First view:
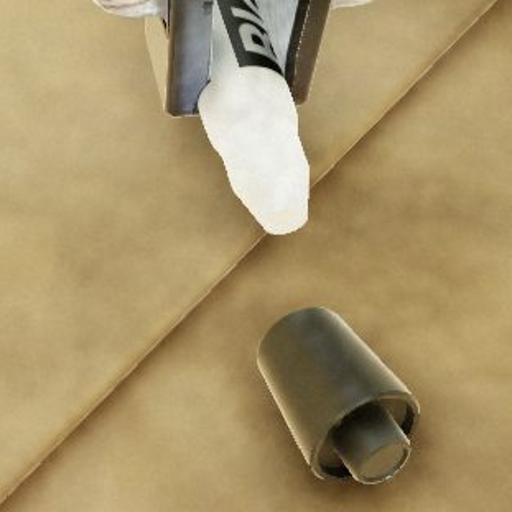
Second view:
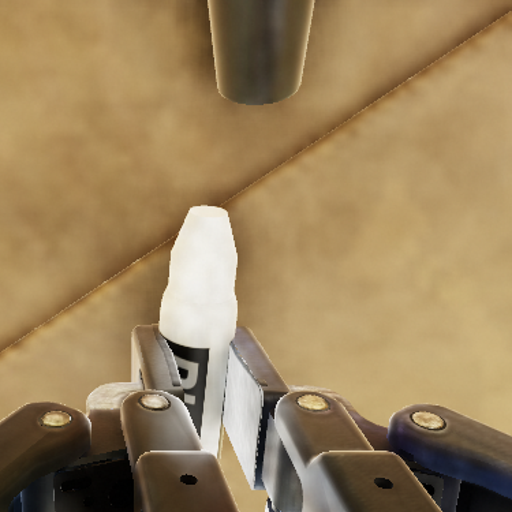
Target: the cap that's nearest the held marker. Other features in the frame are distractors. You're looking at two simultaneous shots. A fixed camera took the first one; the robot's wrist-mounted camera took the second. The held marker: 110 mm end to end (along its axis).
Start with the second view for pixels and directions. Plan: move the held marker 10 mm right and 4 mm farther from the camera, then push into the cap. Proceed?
No. Tilt the held marker's tail end 6° right and 18° farther from the camera, pivoting on its leading end. Then make that move, and guide it straight in.
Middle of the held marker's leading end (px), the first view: (285, 221)
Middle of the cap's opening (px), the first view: (299, 342)
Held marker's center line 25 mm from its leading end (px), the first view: (248, 113)
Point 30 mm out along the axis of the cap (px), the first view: (222, 234)
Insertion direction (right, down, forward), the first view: [0.55, 0.66, -0.52]
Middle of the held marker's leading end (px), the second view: (208, 211)
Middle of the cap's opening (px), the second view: (258, 85)
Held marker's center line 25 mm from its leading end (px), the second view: (198, 315)
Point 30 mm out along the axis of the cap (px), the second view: (254, 213)
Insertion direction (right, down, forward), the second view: [-0.14, -0.76, -0.63]
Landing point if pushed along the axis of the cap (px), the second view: (205, 98)
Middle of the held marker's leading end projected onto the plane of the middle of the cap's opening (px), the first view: (356, 313)
